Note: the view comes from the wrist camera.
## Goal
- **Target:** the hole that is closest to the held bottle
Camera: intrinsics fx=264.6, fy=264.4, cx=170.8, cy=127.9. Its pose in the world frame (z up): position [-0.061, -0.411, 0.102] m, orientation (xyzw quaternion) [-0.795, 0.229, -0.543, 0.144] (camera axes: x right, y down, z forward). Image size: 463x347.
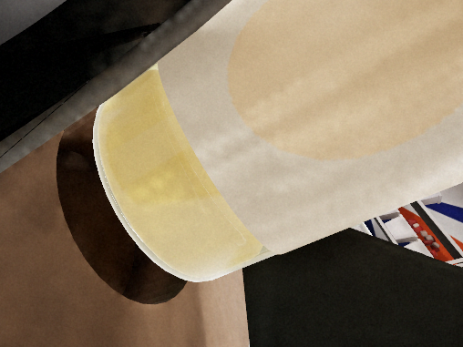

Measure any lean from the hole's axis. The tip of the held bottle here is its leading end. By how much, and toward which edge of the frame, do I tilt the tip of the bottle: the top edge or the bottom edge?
3° toward the top edge

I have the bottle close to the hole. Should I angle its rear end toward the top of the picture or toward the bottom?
Bottom

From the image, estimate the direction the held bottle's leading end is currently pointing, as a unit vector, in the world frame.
[-0.06, -0.03, -1.00]

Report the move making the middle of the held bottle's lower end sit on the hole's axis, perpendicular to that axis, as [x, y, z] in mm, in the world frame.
[0.4, -0.4, 0.0]

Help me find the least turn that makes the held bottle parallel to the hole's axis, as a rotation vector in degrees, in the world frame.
[2, -3, 0]

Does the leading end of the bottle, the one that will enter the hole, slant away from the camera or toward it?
toward

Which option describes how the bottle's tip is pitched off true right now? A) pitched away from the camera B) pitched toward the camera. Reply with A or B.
B

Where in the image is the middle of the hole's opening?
(141, 191)

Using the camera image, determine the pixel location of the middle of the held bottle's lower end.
(159, 180)

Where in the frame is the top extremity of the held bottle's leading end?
(118, 105)

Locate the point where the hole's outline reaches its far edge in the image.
(177, 172)

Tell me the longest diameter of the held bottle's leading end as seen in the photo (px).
191

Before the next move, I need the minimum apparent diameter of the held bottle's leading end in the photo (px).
90

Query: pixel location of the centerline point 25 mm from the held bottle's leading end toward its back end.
(221, 144)

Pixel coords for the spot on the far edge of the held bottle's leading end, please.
(186, 166)

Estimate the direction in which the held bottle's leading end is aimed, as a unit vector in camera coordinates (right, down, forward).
[-0.80, 0.52, 0.31]

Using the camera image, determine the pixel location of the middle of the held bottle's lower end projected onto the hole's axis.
(160, 181)

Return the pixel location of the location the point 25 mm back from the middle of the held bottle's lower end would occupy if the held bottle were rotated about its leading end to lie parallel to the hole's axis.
(222, 147)

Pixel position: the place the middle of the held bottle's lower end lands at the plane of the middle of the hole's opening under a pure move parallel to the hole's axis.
(140, 190)
